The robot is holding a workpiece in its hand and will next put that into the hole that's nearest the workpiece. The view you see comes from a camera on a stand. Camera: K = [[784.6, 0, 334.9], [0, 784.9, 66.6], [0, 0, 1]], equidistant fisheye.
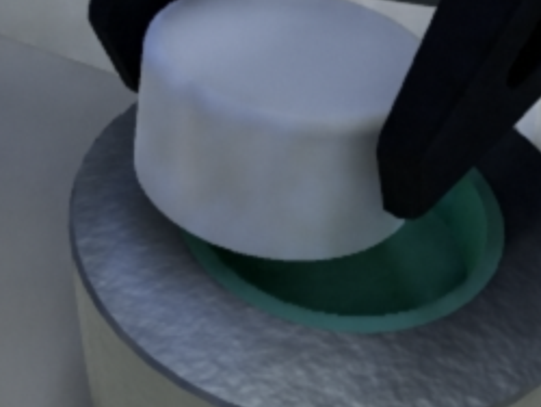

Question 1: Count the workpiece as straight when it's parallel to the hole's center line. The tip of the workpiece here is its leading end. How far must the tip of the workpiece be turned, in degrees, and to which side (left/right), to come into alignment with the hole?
2 degrees, right
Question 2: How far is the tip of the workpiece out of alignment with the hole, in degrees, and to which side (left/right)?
2 degrees, left
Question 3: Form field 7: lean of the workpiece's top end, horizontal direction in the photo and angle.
Right, 2°
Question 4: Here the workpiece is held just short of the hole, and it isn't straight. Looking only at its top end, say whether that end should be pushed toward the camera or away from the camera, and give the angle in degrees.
Toward the camera, 5°
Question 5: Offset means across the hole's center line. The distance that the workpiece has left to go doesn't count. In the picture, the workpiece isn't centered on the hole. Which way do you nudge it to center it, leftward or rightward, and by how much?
Rightward, 8 mm
